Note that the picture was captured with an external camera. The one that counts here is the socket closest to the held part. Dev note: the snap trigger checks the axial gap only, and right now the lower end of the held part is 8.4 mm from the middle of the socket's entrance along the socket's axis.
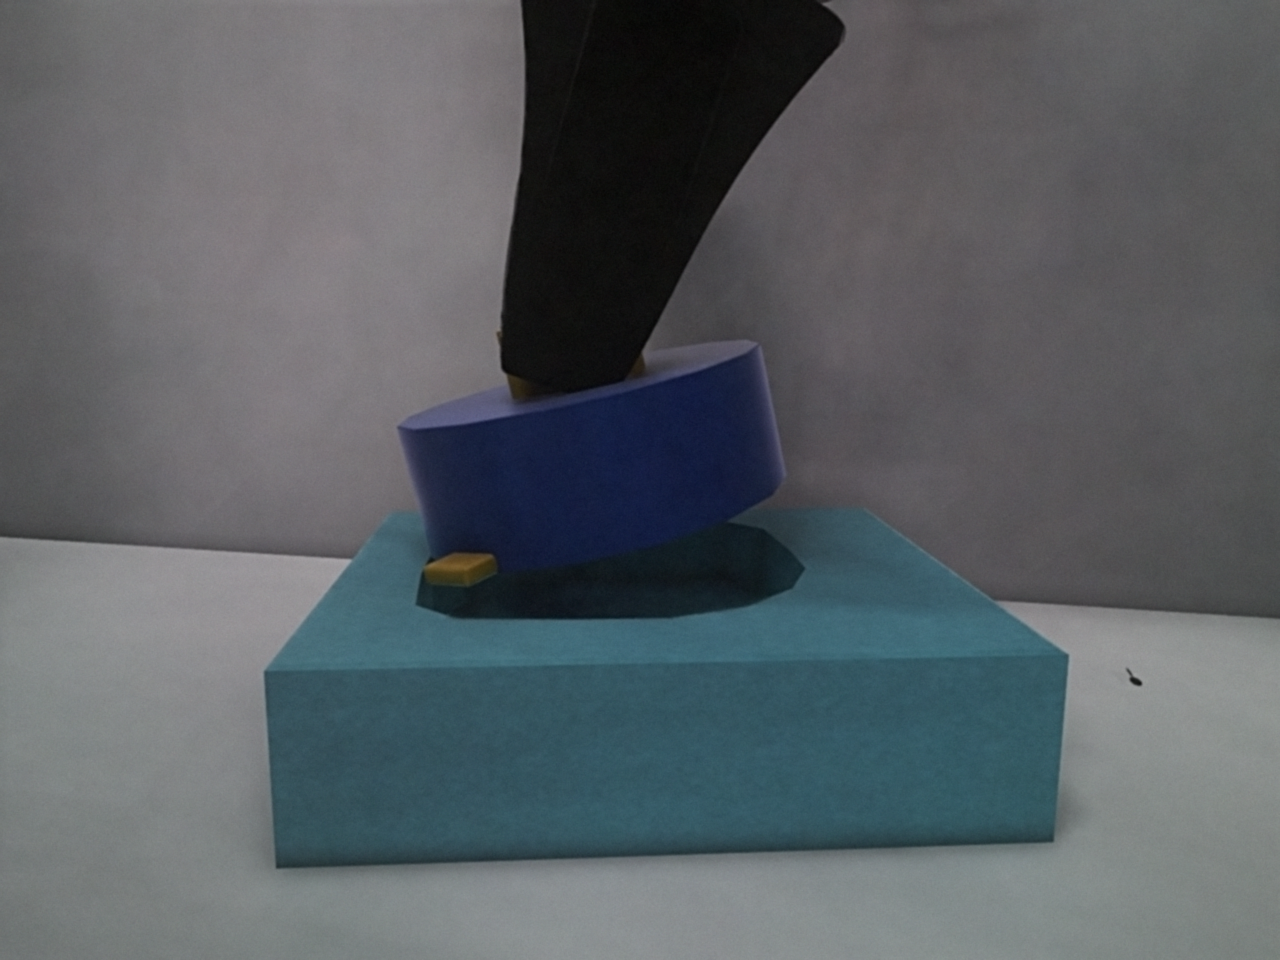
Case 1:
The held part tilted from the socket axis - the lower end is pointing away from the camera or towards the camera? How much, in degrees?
Away, 1 degree
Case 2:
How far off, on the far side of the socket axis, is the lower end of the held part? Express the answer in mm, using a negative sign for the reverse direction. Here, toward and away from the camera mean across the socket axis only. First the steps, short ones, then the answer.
Lower end at (608, 510), socket at (614, 561)
Gap along the axis ≈ 8.4 mm
Pushed straight in, it lands at (608, 550)
Its miss has a component of 10.5 px away from the camera
Scale that way ≈ 1.27 px/mm
Offset = 10.5 / 1.27 = 8.3 mm
Answer: 8.3
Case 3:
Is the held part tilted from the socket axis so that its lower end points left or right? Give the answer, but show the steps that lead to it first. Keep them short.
Lower end at (608, 510)
20 mm back along its center line: (586, 413)
If it were straight, that would be at (608, 410)
The difference has a component of 22.6 px left
At about 5.09 px/mm, that's 22.6 / 5.09 = 4.4 mm
Its back end leans asin(4.4 / 20) = 13° that way, so its lower end points right
Answer: Right
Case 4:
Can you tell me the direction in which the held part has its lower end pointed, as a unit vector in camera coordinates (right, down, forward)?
[0.22, 0.96, 0.20]
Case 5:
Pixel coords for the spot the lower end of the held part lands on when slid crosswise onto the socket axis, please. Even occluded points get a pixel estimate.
(614, 519)
